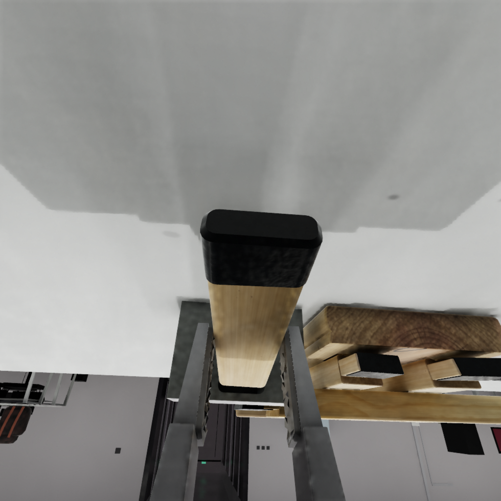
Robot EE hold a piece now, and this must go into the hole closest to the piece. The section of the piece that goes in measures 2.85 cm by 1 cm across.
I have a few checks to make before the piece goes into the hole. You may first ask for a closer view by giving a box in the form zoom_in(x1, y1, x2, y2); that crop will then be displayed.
zoom_in(190, 290, 300, 400)
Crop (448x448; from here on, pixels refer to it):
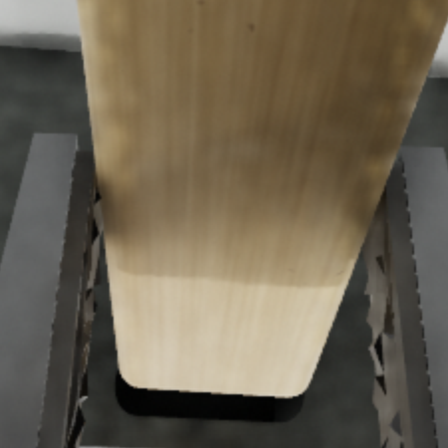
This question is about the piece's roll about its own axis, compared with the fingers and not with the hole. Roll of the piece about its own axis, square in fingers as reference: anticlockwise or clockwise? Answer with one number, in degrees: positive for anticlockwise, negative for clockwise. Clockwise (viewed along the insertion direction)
-2.0
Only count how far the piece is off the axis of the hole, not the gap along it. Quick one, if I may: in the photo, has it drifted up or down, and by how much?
Up, 1.7 mm
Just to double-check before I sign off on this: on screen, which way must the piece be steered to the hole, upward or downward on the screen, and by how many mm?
Downward, 1.7 mm
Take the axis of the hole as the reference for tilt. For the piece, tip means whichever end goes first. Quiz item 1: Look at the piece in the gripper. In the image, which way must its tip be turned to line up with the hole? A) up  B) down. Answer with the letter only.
A
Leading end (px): [215, 359]
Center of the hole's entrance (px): [210, 379]
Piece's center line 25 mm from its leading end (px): [222, 309]
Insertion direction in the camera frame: [-0.12, 0.50, 0.86]
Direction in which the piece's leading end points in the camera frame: [-0.05, 0.61, 0.79]
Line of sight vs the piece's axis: 14.3°
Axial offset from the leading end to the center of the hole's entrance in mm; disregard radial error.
Can't tell exactly from nearly end-on: roughly 8 to 29 mm. A side view would help.
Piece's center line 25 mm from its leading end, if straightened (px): [233, 337]
